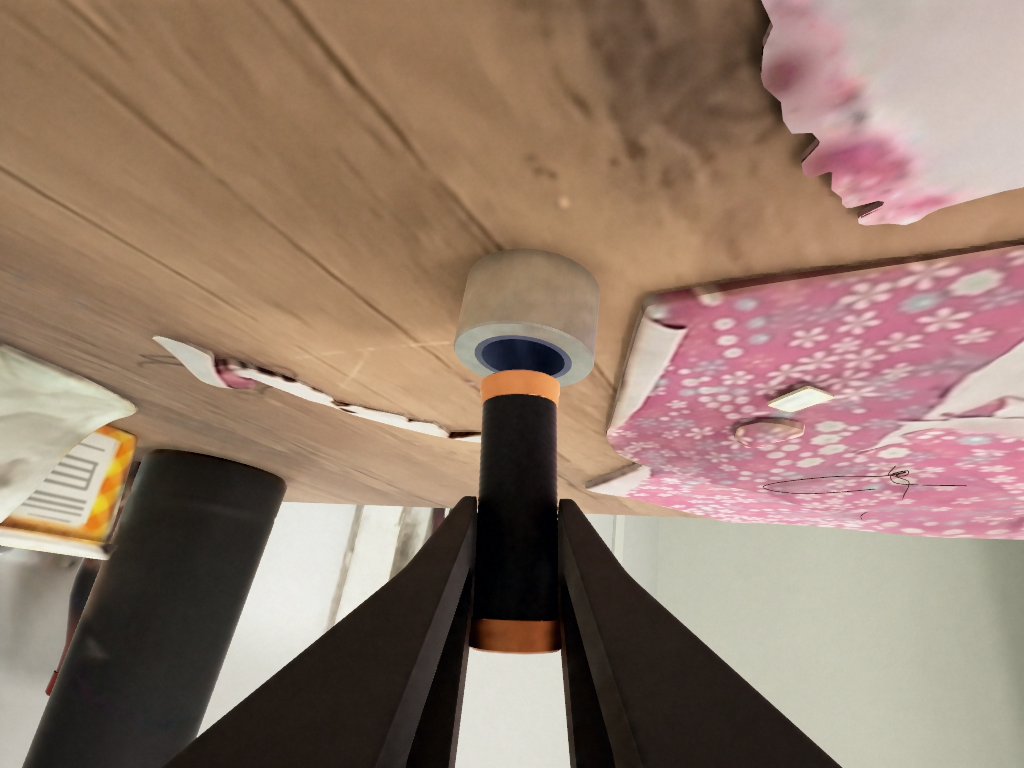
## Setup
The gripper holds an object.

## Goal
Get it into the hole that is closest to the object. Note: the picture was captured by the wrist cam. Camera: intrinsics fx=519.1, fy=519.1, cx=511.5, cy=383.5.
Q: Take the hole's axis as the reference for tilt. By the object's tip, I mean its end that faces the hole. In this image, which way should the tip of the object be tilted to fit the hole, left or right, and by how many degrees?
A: Right, 7 degrees
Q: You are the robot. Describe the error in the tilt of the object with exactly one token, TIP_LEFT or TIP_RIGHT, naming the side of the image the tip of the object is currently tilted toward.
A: TIP_LEFT
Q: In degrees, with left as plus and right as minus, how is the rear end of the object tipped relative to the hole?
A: -7°
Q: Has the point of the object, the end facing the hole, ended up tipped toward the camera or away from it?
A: Toward the camera
